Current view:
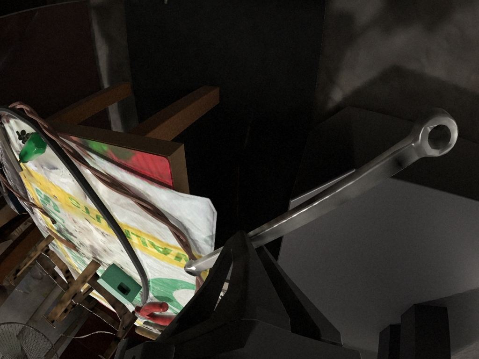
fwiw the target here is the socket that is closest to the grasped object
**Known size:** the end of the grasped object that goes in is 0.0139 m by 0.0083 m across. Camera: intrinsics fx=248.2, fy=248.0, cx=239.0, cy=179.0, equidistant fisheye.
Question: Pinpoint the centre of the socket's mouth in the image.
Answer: (123, 288)
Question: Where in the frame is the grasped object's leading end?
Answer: (189, 270)
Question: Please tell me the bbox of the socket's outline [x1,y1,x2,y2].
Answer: [116, 281, 131, 296]
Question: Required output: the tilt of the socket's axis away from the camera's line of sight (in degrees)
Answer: 16°
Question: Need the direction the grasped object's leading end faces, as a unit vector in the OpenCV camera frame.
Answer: [-0.61, 0.49, 0.62]
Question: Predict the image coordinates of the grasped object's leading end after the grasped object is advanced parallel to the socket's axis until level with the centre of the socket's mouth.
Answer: (123, 289)
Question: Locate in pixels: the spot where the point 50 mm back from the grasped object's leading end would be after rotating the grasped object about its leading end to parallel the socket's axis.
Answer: (226, 257)
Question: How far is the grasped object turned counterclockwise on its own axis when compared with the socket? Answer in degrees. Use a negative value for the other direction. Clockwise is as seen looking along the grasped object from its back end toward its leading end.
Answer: 6
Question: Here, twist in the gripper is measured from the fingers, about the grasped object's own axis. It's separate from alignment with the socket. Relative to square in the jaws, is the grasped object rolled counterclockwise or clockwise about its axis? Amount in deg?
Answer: clockwise, 5°
